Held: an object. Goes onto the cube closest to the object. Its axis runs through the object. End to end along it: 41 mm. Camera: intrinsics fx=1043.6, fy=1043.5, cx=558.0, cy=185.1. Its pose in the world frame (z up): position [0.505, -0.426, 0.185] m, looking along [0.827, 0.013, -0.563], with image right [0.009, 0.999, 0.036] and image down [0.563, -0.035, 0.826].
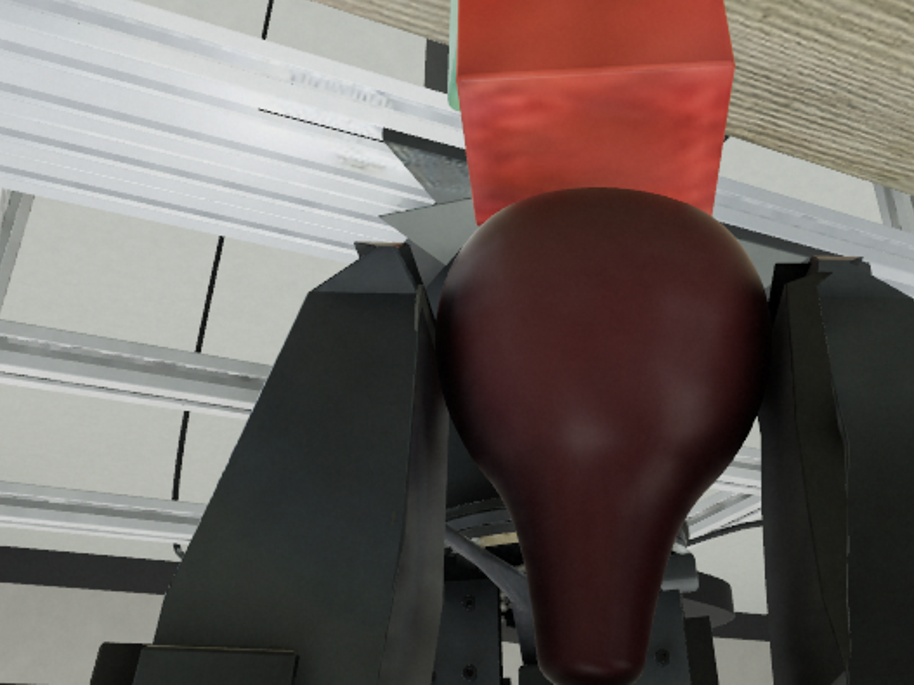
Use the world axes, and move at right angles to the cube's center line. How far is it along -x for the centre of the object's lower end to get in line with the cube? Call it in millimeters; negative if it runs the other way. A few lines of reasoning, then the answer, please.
Move right ≈ -0.1 mm, along [-0.06, 1.00, 0.00]
Move to the far side ≈ 2.2 mm, along [1.00, 0.06, 0.00]
x: -0.1 × -0.06 + 2.2 × 1.0 = 2.2 mm
Answer: -2.2

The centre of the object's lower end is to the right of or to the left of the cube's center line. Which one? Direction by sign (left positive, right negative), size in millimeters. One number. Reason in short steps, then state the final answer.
Leading end at (605, 260), cube at (596, 158)
Gap along the axis ≈ 14.5 mm
Pushed straight on, it lands at (597, 147)
Its miss has a component of 1.3 px right
Scale that way ≈ 8.9 px/mm
Offset = 1.3 / 8.9 = 0.1 mm
Answer: -0.1

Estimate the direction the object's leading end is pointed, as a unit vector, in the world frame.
[-0.01, 0.09, -1.00]

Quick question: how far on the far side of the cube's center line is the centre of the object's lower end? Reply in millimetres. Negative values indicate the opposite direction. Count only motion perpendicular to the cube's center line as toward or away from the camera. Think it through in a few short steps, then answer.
Leading end at (605, 260), cube at (596, 158)
Gap along the axis ≈ 14.5 mm
Pushed straight on, it lands at (597, 147)
Its miss has a component of 11.7 px to the near side
Scale that way ≈ 5.22 px/mm
Offset = 11.7 / 5.22 = 2.2 mm
Answer: -2.2

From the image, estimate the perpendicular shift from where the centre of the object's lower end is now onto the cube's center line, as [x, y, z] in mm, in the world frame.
[2.2, 0.0, 0.0]

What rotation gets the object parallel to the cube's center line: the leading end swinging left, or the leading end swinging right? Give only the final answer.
left

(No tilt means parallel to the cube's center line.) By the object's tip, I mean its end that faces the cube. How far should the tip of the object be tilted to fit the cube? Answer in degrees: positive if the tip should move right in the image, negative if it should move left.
-5°

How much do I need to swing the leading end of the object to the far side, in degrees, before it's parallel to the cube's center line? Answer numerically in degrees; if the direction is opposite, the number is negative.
0
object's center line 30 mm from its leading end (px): (594, 558)
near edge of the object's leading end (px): (599, 181)
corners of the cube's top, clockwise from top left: (452, 77), (745, 67), (712, 224), (475, 233)
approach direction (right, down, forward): [-0.04, -0.83, 0.56]
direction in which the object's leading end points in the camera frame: [0.06, -0.83, 0.55]
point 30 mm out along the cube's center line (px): (614, 409)
